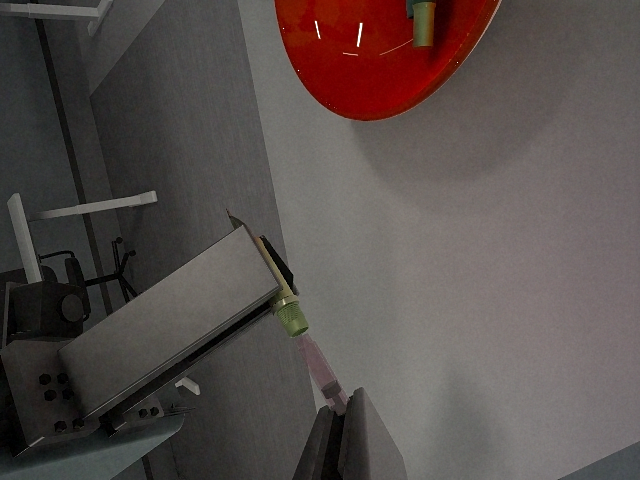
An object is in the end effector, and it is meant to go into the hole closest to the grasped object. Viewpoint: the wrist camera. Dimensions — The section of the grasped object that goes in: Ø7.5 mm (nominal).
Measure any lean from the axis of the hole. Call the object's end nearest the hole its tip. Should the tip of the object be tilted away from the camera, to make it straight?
Yes
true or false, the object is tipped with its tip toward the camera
true
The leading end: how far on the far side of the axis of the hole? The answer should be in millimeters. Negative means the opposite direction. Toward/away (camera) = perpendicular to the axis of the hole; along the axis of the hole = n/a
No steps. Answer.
-5.4
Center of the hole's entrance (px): (299, 332)
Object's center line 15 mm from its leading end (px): (322, 373)
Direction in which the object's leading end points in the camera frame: [-0.50, -0.87, 0.01]
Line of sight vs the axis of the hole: 77 deg
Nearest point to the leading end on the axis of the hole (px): (304, 339)
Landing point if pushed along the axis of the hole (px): (297, 329)
